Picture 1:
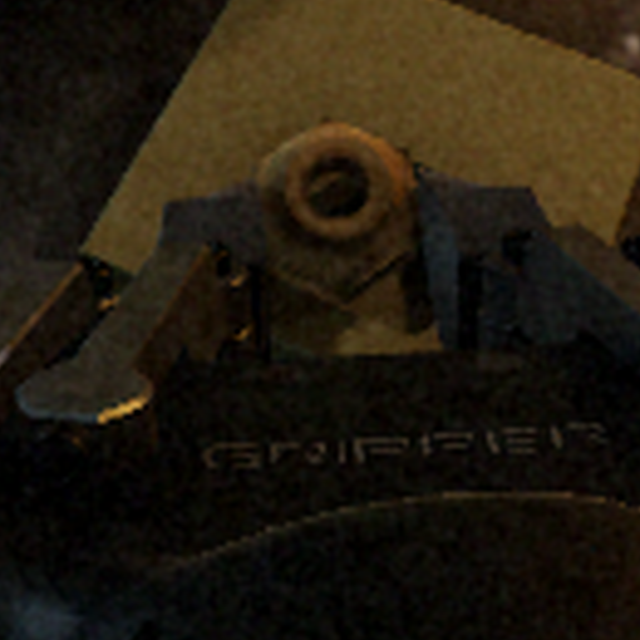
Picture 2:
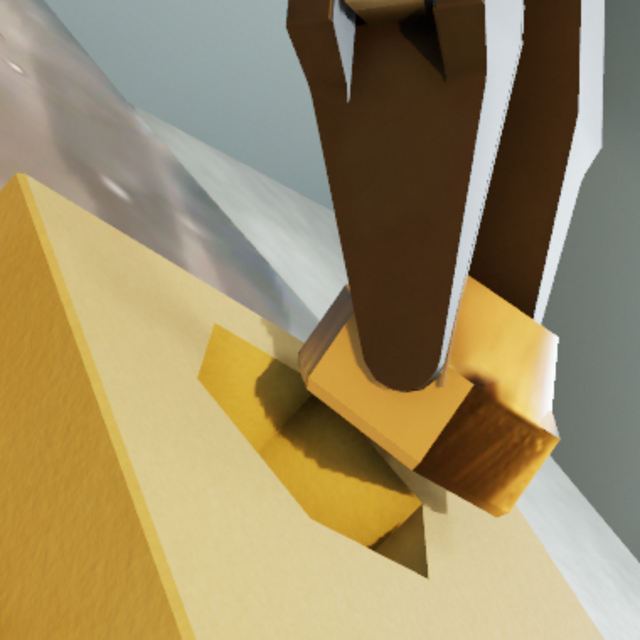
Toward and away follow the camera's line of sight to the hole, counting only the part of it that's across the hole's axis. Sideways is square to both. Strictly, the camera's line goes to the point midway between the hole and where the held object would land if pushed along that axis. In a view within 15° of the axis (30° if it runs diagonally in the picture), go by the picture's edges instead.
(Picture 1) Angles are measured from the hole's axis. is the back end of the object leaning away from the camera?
no
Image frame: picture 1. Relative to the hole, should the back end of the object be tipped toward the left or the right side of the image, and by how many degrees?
Toward the right side, 2 degrees
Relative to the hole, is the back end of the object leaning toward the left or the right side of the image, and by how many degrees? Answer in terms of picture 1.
Toward the left side, 2 degrees
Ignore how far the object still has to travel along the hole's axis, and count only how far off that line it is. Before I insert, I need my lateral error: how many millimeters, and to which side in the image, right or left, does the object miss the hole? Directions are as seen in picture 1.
10.5 mm, left
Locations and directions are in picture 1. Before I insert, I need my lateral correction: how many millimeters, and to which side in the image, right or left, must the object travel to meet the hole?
10.5 mm, right
